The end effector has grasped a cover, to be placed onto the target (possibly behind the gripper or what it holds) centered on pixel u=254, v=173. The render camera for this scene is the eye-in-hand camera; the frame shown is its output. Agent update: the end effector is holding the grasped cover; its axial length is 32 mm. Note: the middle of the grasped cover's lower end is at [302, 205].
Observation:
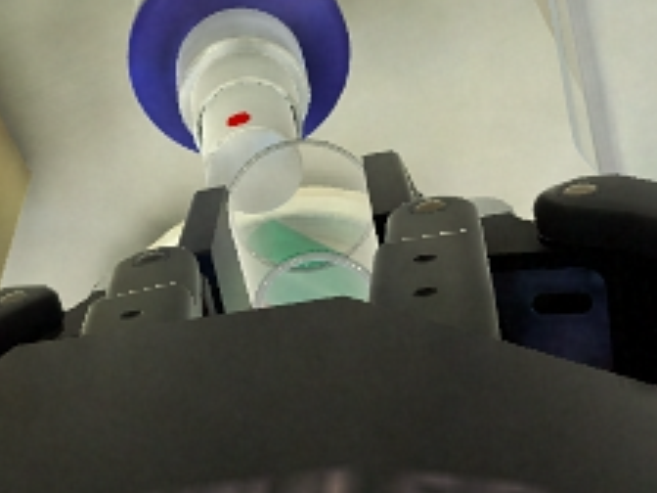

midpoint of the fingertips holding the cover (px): [309, 230]
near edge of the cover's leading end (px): [291, 138]
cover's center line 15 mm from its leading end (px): [309, 251]
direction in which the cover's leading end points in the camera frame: [0.01, -0.36, 0.93]
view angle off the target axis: 29°
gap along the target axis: 0.67 cm
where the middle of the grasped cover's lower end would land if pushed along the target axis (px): [298, 186]
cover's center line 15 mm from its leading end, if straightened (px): [311, 253]
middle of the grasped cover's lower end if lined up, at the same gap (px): [256, 192]

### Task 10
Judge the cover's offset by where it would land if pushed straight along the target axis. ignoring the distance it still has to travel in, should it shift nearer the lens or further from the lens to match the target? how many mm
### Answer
nearer the lens, 4.1 mm

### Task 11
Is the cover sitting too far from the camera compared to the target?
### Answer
Yes

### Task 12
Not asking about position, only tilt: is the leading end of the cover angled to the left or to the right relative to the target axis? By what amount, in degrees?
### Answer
right, 1°

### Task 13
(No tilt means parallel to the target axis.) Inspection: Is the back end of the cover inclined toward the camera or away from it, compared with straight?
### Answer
The back end is inclined 2° toward the camera.

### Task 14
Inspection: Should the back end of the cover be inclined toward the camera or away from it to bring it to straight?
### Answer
The back end should be inclined 2° away from the camera.
